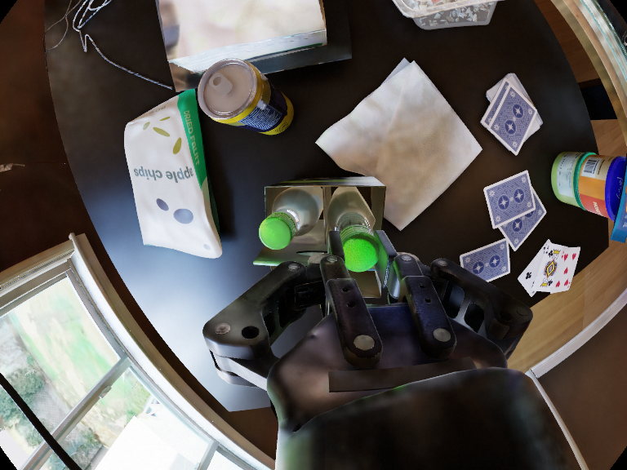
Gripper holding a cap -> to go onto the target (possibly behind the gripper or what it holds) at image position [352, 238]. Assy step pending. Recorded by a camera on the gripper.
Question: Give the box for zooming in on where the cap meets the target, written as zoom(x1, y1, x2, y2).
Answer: zoom(300, 190, 400, 290)
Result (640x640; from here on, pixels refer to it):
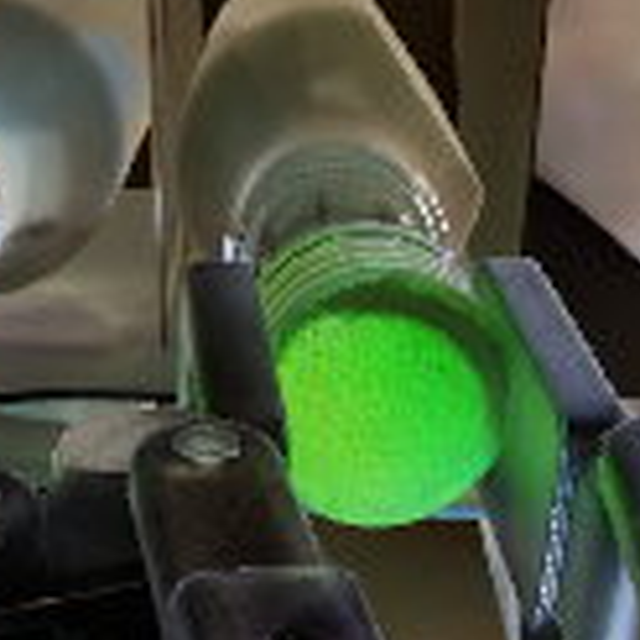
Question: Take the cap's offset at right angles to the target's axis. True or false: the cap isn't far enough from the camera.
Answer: True
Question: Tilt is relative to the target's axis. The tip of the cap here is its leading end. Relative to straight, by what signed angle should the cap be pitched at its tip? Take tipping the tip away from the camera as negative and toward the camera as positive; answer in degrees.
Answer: -3°
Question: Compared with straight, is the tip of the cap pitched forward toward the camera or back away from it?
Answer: The tip is pitched forward toward the camera.
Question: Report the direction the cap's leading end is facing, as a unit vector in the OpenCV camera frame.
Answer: [-0.01, -0.32, 0.95]
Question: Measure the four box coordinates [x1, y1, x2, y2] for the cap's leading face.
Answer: [234, 221, 478, 457]
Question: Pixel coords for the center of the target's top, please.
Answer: (340, 308)
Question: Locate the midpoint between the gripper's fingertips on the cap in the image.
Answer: (356, 345)
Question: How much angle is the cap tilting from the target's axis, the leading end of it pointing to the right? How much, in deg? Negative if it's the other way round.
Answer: -7
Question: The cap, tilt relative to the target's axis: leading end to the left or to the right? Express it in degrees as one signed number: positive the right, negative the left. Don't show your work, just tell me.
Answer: -7
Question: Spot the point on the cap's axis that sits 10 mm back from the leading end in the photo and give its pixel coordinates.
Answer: (373, 378)
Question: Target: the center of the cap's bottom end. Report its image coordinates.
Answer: (357, 342)
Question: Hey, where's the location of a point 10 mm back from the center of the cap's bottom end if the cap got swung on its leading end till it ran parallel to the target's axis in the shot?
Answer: (360, 375)
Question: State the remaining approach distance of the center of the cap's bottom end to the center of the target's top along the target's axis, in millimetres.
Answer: 15 mm
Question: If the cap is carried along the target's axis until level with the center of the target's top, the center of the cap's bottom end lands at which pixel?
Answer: (353, 299)
